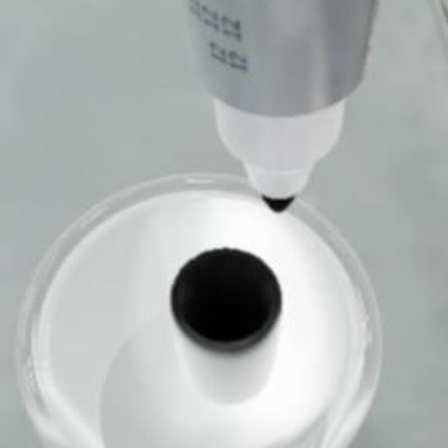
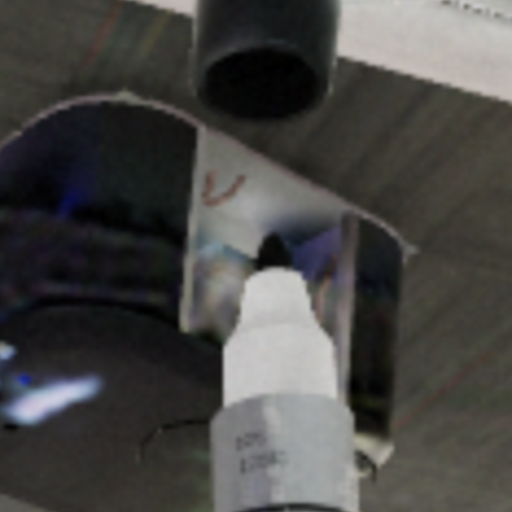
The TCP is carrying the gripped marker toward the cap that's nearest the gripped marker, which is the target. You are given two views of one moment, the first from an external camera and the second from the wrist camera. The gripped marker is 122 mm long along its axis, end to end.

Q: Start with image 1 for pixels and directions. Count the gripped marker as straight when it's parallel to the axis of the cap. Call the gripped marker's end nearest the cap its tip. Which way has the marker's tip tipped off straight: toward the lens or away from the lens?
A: Toward the lens, by 5°.
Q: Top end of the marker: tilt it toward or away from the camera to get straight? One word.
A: toward
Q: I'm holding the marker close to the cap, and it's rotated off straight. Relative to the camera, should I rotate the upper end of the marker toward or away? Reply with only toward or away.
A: toward
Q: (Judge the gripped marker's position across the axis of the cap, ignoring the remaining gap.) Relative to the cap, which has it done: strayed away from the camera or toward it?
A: away
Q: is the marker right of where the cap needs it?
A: yes
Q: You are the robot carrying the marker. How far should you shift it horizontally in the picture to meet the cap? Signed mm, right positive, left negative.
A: -6.2 mm
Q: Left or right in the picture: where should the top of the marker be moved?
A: Right
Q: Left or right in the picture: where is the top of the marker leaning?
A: Left
